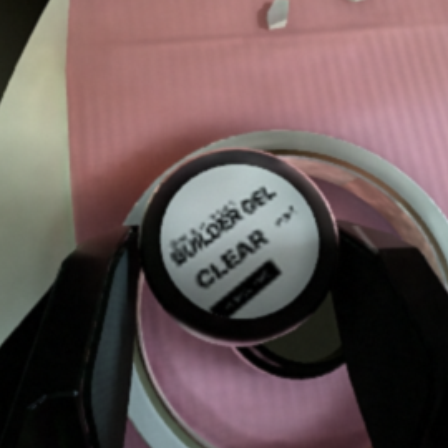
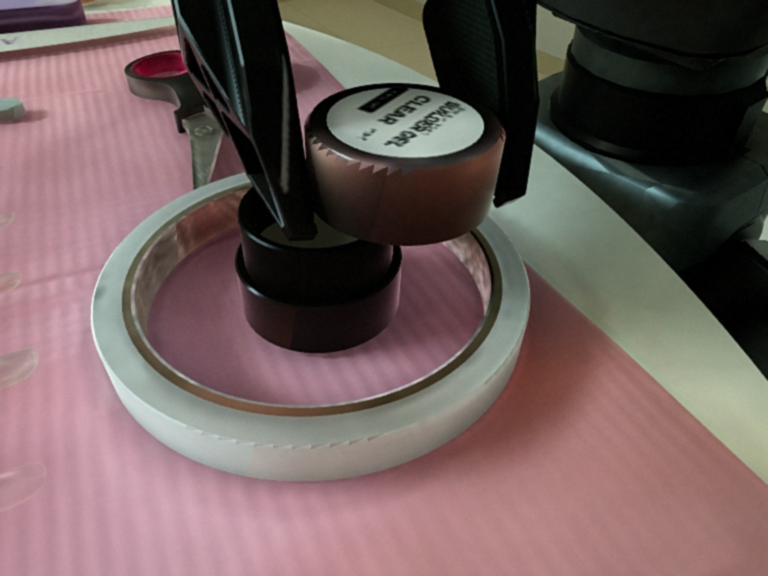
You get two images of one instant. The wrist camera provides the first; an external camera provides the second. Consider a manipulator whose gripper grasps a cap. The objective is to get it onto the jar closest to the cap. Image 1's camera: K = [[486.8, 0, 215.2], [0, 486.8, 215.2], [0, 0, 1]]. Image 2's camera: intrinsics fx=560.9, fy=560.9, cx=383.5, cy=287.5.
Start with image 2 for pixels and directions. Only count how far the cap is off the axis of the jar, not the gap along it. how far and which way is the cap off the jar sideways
17.0 mm right
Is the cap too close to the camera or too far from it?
Too close
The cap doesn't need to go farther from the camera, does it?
Yes, it does.
